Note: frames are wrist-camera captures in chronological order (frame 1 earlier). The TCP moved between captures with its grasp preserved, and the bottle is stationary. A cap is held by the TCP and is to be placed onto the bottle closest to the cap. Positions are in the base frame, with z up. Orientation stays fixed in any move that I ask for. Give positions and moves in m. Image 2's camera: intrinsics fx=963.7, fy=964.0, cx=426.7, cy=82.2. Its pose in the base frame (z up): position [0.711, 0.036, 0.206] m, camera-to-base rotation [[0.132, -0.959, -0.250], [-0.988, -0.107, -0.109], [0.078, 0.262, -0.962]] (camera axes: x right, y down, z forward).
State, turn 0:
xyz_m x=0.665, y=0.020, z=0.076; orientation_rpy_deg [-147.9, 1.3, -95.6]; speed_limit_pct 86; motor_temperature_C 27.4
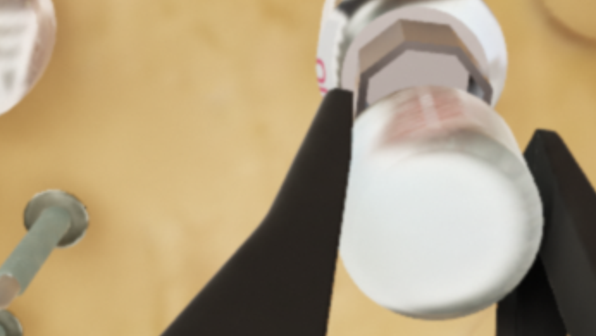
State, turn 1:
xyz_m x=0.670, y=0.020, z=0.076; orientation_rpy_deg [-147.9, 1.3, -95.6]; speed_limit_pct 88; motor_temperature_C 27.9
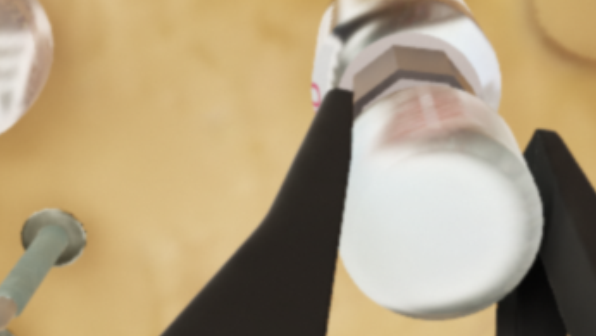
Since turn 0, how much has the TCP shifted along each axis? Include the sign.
x=0.005, y=0.000, z=0.000
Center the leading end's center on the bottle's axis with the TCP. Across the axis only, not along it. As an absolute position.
x=0.673, y=0.021, z=0.076
